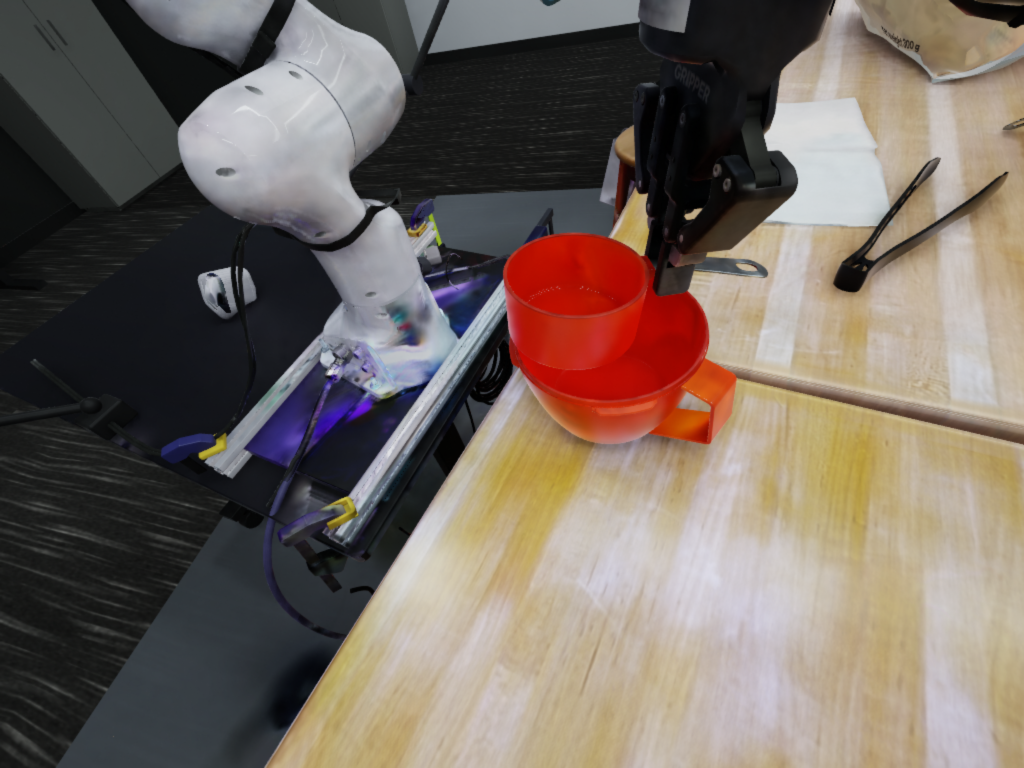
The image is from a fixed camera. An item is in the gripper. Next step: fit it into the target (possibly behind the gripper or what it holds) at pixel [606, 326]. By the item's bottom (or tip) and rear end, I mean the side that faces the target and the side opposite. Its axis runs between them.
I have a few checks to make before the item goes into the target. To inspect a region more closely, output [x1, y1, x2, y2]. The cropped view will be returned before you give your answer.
[400, 140, 820, 560]
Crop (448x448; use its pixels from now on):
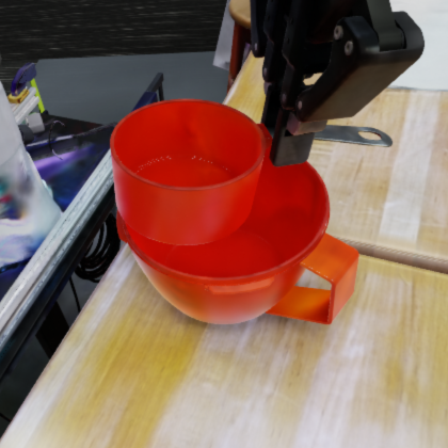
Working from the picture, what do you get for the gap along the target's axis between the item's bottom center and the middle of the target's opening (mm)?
16.6 mm
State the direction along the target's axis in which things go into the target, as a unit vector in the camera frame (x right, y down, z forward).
[0.17, 0.63, 0.75]
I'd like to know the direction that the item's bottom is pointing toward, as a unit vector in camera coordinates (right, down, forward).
[0.05, 0.66, 0.75]
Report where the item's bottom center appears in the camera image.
[182, 198]
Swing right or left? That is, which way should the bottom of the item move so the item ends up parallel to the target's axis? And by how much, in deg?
right, 7°
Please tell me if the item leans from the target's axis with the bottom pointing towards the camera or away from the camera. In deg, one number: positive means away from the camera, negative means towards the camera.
-2
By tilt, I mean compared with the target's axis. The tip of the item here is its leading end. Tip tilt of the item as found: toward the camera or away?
As found, the tip is tilted 2° toward the camera.
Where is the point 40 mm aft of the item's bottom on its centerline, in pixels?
[186, 145]
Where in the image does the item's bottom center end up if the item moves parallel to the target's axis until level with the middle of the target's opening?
[184, 216]
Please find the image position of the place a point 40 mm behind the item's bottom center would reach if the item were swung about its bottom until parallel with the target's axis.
[177, 147]
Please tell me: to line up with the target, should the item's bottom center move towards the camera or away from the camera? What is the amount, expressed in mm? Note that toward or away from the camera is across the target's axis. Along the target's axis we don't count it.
away, 13.6 mm
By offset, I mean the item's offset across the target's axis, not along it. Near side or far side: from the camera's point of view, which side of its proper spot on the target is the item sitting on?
Near side
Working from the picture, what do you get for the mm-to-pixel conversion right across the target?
1.5
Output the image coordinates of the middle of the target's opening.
[220, 199]
